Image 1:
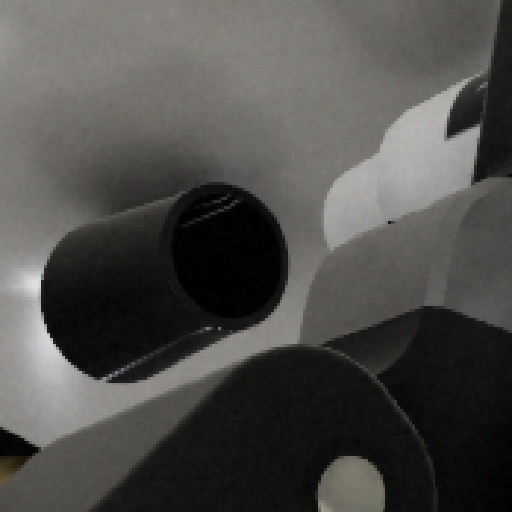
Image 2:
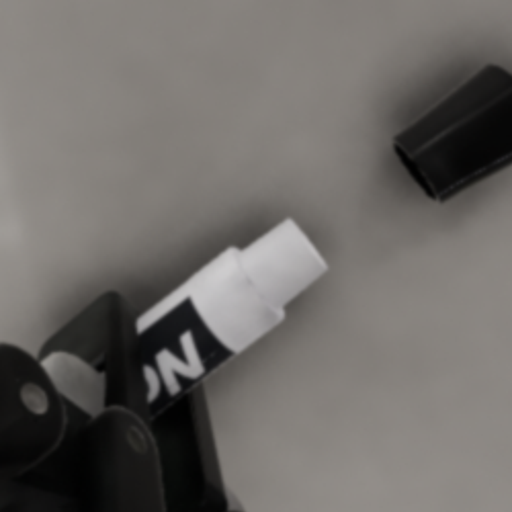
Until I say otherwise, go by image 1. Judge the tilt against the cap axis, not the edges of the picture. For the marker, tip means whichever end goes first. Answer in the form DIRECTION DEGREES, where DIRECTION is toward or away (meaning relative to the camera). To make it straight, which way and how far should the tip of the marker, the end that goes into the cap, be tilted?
toward 3

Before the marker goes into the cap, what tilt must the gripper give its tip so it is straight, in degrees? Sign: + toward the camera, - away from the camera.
+3°

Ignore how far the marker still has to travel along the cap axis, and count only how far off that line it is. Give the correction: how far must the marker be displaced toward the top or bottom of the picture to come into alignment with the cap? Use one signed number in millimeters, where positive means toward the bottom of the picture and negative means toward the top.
-2.9 mm
